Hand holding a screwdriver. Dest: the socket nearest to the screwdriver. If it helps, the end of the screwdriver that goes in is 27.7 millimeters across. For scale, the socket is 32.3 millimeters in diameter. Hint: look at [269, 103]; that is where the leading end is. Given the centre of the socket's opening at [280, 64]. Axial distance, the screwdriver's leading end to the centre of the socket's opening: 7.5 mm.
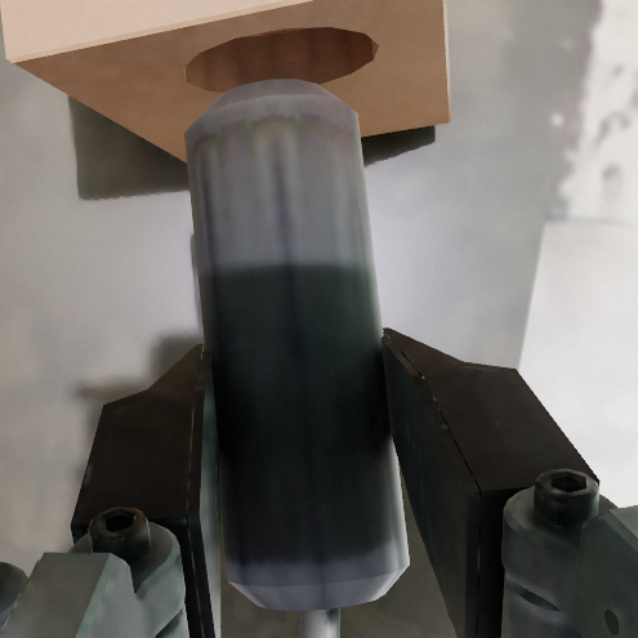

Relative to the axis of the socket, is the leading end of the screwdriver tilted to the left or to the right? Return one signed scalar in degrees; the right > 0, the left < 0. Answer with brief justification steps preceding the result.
Leading end at [269, 103]
50 mm back along its center line: [296, 418]
If it were straight, that would be at [301, 417]
The difference has a component of 4.7 px to the left
At about 6.4 px/mm, that's 4.7 / 6.4 = 0.7 mm
Its back end leans asin(0.7 / 50) = 1° that way, so its leading end points to the right
Answer: 1
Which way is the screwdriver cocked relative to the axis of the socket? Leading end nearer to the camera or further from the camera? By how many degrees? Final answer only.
7 degrees further
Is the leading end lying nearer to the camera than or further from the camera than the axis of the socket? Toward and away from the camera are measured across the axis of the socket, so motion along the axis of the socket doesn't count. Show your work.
Leading end at [269, 103], socket at [280, 64]
Gap along the axis ≈ 7.5 mm
Pushed straight in, it lands at [264, 56]
Its miss has a component of 10.2 px nearer to the camera
Scale that way ≈ 1.98 px/mm
Offset = 10.2 / 1.98 = 5.2 mm
Answer: nearer
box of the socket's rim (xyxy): [184, 27, 379, 93]
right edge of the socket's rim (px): [379, 51]
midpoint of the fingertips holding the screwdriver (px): [292, 351]
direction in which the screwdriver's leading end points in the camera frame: [-0.08, -0.99, 0.08]
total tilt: 7 degrees
